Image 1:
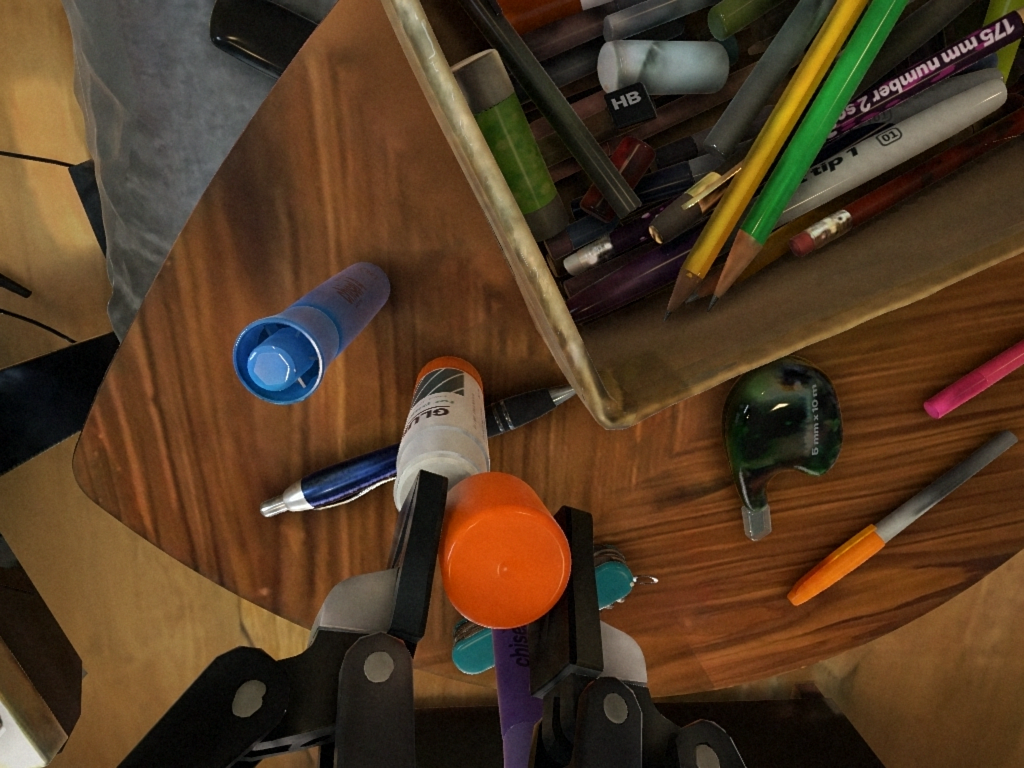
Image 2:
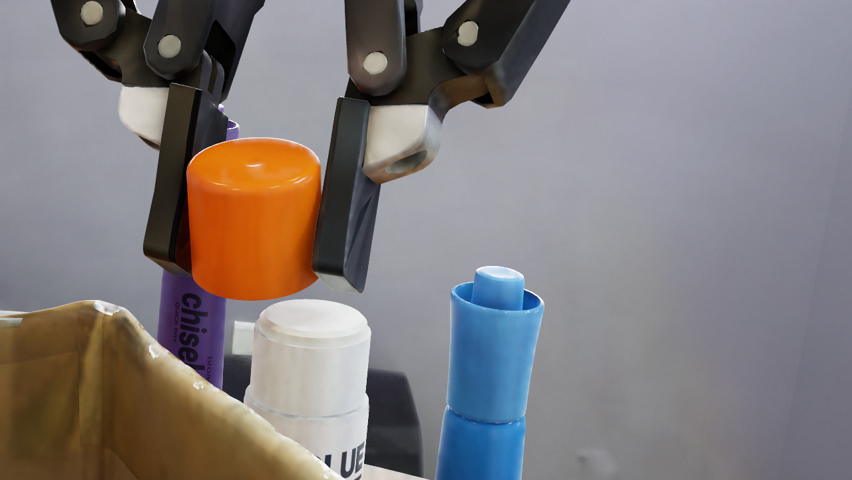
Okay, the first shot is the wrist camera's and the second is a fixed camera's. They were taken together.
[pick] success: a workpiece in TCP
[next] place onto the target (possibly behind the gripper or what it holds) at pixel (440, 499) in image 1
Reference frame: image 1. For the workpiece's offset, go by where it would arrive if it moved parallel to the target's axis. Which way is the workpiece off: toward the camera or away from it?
Away from the camera, 3.1 mm.
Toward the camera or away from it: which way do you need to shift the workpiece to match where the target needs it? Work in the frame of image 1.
Toward
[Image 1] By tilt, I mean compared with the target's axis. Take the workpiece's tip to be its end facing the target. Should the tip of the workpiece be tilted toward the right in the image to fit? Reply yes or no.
yes
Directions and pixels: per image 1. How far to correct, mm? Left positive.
12.3 mm
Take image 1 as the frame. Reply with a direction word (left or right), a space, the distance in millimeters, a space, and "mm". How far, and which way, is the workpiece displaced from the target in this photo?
right 12.3 mm
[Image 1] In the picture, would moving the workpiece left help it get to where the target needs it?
Yes
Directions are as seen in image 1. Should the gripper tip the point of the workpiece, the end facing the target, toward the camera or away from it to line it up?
Toward the camera
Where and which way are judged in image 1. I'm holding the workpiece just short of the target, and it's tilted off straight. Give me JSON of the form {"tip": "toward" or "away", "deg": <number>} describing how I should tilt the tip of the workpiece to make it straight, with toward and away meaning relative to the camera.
{"tip": "toward", "deg": 9.2}
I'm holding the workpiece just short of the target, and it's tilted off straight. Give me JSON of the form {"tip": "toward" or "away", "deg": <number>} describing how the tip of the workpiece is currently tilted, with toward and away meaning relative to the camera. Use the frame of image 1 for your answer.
{"tip": "away", "deg": 9.2}
